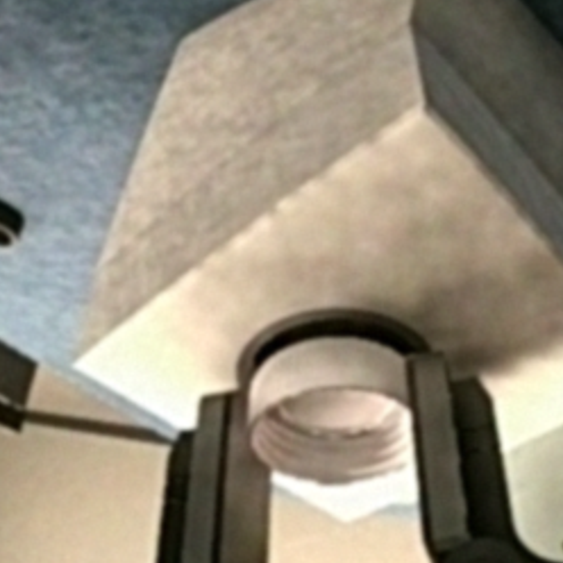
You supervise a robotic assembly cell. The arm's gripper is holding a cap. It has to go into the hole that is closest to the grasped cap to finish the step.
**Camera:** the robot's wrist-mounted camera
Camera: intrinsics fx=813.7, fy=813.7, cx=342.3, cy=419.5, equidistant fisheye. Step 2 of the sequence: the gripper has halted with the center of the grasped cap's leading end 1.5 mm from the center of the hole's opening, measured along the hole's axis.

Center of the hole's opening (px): (336, 378)
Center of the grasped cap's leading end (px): (335, 390)
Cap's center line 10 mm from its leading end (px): (336, 434)
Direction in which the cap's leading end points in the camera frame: [-0.02, -0.82, 0.58]
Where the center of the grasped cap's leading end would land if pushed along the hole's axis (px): (335, 384)
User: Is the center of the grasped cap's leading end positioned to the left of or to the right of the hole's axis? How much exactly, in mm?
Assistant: 0 mm
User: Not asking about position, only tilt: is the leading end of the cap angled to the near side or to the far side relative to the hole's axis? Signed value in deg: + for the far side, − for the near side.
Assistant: -1
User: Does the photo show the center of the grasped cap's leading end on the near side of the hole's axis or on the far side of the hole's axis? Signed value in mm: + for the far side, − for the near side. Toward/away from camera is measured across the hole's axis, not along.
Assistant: 2
